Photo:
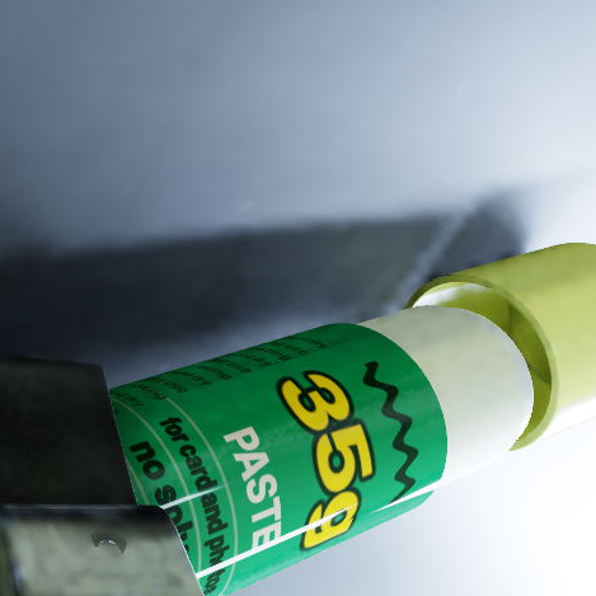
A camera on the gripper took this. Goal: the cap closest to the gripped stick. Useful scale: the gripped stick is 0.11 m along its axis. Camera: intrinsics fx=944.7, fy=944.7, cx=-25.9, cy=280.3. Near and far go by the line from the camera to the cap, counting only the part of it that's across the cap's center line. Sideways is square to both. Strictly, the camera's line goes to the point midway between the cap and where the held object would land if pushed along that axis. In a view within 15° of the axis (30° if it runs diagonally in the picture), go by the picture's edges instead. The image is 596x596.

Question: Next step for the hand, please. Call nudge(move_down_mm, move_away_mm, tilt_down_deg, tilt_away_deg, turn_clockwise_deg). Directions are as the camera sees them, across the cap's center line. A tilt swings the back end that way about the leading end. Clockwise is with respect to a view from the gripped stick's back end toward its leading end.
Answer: nudge(-1.9, -0.2, -1, 6, 0)
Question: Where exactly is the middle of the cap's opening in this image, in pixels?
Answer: (471, 363)
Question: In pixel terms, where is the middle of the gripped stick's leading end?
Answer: (459, 380)
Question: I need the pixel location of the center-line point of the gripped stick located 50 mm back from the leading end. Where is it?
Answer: (237, 463)
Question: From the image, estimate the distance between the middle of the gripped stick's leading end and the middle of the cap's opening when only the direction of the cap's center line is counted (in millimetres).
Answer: 3.7 mm
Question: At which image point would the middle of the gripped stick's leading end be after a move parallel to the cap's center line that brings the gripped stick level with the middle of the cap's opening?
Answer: (475, 374)
